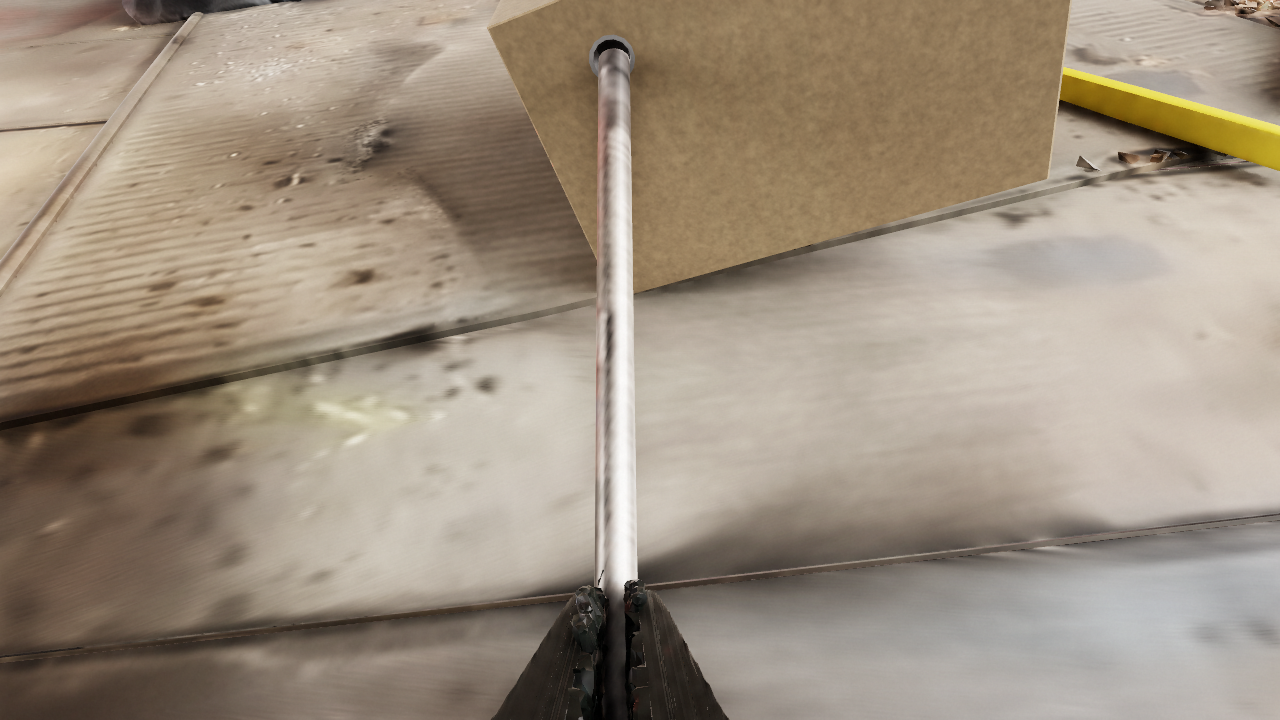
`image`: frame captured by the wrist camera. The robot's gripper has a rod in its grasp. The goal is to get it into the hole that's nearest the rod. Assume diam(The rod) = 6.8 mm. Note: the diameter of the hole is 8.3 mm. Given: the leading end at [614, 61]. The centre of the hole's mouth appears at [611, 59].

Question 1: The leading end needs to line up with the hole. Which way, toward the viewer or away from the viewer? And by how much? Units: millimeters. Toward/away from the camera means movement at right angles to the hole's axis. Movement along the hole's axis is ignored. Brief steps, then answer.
Leading end at [614, 61], hole at [611, 59]
Gap along the axis ≈ 2.3 mm
Pushed straight in, it lands at [614, 57]
Its miss has a component of 2.2 px toward the viewer
Scale that way ≈ 4.79 px/mm
Offset = 2.2 / 4.79 = 0.5 mm
=> away, 0.5 mm

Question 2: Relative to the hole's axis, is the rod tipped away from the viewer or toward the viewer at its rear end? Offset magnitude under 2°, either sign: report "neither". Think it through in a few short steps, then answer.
Leading end at [614, 61]
50 mm back along its center line: [614, 264]
If it were straight, that would be at [608, 173]
The difference has a component of 103.9 px away from the viewer
At about 4.99 px/mm, that's 103.9 / 4.99 = 20.8 mm
Its rear end leans asin(20.8 / 50) = 25° that way, so its leading end points toward the viewer
=> away

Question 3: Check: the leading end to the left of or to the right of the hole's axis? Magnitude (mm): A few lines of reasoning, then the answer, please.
Leading end at [614, 61], hole at [611, 59]
Gap along the axis ≈ 2.3 mm
Pushed straight in, it lands at [614, 57]
Its miss has a component of 2.2 px to the right
Scale that way ≈ 4.57 px/mm
Offset = 2.2 / 4.57 = 0.5 mm
=> right, 0.5 mm

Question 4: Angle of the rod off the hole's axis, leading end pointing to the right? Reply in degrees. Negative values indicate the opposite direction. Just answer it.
-2
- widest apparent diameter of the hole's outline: 40 px
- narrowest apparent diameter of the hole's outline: 37 px
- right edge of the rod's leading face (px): [629, 61]
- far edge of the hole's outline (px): [611, 78]
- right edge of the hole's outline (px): [630, 60]
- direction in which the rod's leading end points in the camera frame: [-0.02, -0.93, 0.35]
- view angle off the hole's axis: 19°
